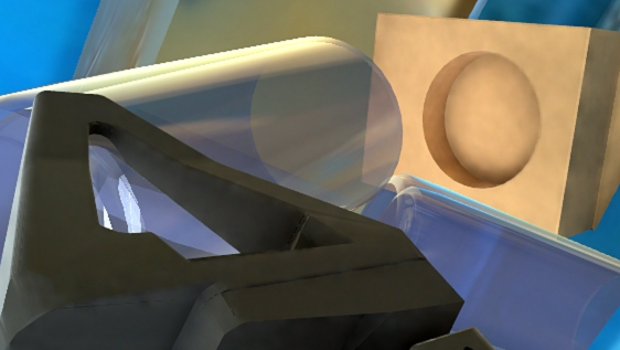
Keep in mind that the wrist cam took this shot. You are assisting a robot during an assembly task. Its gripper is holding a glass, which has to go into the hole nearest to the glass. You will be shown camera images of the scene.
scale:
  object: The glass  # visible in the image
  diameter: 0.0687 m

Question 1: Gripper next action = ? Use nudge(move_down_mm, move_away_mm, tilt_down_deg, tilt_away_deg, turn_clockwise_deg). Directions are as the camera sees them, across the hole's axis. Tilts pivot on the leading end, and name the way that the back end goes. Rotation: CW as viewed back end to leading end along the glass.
nudge(1.8, 13.3, -9, 16, 0)
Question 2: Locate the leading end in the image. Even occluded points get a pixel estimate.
(321, 126)
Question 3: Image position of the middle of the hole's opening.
(477, 120)
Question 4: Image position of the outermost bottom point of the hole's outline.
(480, 188)
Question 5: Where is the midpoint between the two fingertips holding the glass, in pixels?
(36, 201)
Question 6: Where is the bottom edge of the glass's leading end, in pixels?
(333, 211)
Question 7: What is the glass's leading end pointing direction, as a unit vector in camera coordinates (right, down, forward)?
[0.45, -0.24, 0.86]
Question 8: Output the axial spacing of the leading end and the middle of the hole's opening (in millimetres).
130.0 mm
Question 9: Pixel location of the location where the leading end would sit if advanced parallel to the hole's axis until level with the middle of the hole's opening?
(498, 115)
